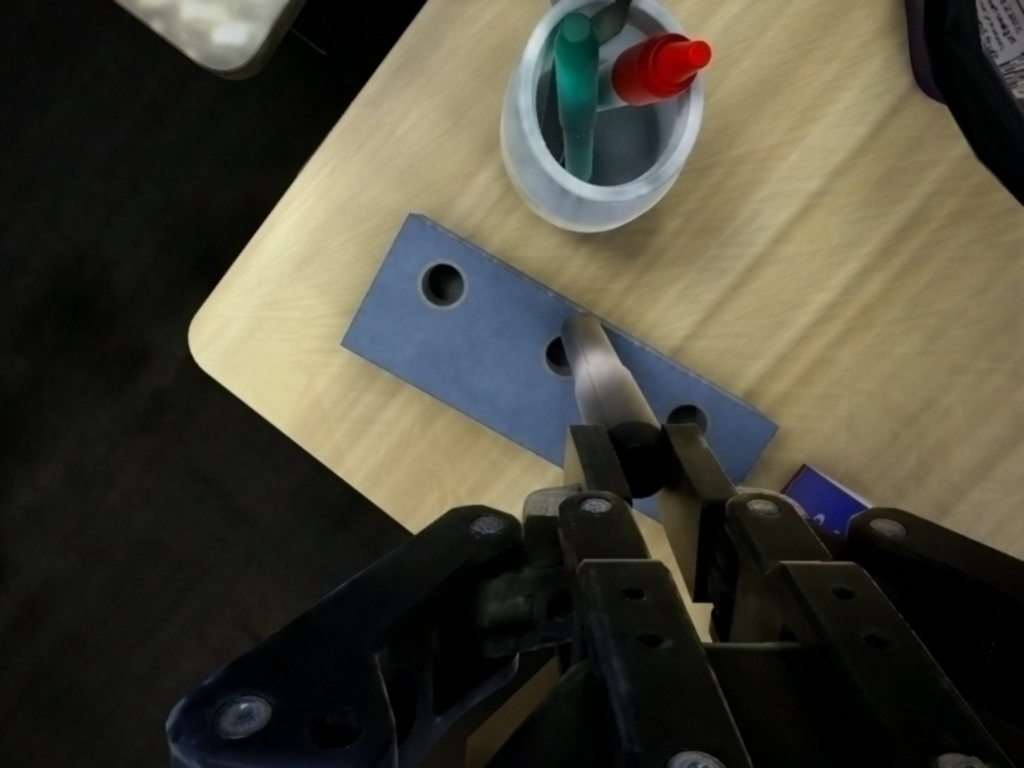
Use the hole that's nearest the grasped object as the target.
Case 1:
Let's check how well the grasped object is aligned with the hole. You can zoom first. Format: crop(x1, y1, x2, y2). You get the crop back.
crop(490, 240, 650, 400)
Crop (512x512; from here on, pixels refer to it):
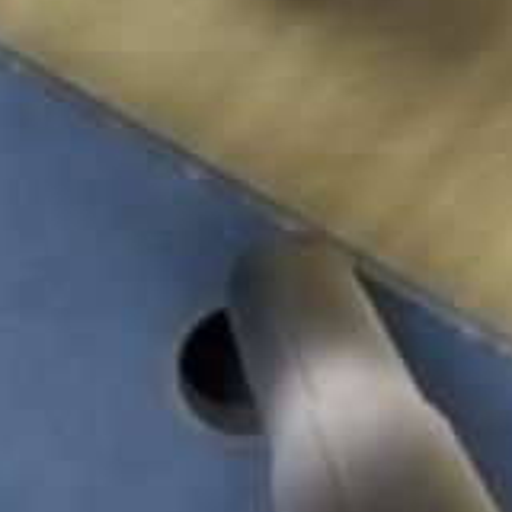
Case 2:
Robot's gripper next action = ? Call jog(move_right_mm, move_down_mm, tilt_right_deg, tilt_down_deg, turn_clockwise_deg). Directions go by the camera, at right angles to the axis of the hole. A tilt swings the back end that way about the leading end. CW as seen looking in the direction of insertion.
jog(-4.8, 9.7, -3, -7, 0)
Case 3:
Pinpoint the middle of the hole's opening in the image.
[244, 370]
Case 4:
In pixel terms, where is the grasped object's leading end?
[290, 295]
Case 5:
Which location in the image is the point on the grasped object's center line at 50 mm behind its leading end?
[346, 428]
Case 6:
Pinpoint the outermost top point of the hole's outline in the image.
[245, 303]
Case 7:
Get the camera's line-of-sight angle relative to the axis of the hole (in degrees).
10 degrees
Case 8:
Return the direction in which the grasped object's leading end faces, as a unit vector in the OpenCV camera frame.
[-0.02, -0.31, 0.95]
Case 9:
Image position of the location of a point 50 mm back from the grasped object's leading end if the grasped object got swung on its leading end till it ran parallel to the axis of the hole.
[323, 368]
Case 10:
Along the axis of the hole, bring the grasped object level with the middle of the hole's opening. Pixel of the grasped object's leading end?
[287, 287]
